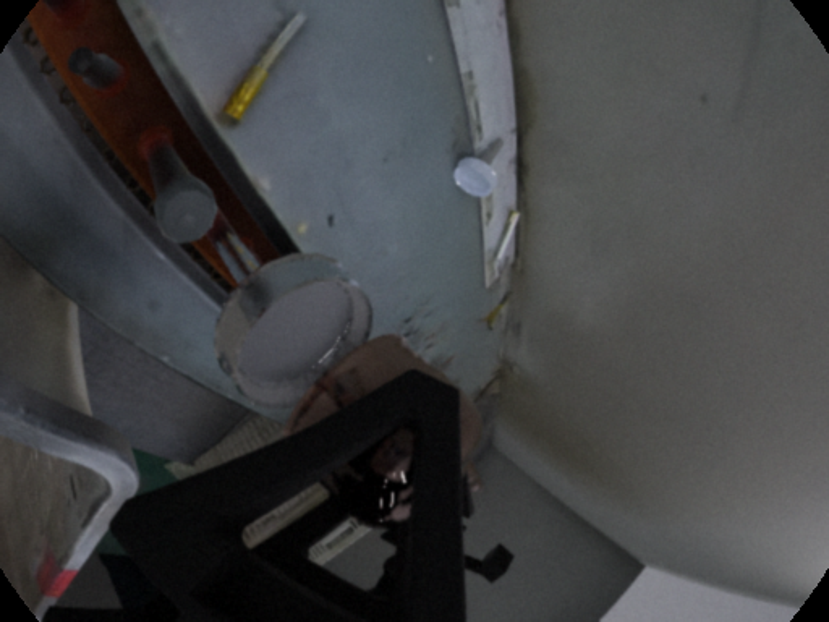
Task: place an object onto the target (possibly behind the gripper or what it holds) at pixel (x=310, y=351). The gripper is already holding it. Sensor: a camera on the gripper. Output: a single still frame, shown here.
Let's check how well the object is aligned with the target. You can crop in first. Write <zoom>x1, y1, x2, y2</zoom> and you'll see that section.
<zoom>170, 250, 440, 520</zoom>
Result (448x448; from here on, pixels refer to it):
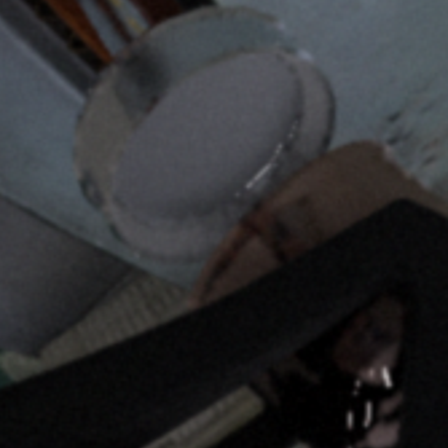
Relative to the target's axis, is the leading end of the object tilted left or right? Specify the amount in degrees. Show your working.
Leading end at (298, 247)
20 mm back along its center line: (367, 316)
If it were straight, that would be at (363, 316)
The difference has a component of 3.4 px right
At about 5.18 px/mm, that's 3.4 / 5.18 = 0.7 mm
Its tail end leans asin(0.7 / 20) = 2° that way, so its leading end points left
=> left, 2 degrees
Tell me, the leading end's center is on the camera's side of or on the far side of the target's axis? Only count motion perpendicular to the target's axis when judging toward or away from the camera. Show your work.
Leading end at (298, 247), target at (232, 168)
Gap along the axis ≈ 12.7 mm
Pushed straight on, it lands at (263, 208)
Its miss has a component of 50.4 px away from the camera
Scale that way ≈ 2.86 px/mm
Offset = 50.4 / 2.86 = 17.6 mm
=> far side
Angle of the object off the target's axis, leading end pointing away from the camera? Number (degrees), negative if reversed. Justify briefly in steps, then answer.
Leading end at (298, 247)
20 mm back along its center line: (367, 316)
If it were straight, that would be at (363, 316)
The difference has a component of 3.7 px away from the camera
At about 1.59 px/mm, that's 3.7 / 1.59 = 2.3 mm
Its tail end leans asin(2.3 / 20) = 7° that way, so its leading end points towards the camera
=> -7
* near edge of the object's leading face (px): (257, 200)
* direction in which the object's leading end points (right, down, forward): [-0.72, -0.58, 0.39]
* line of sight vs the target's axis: 52 degrees
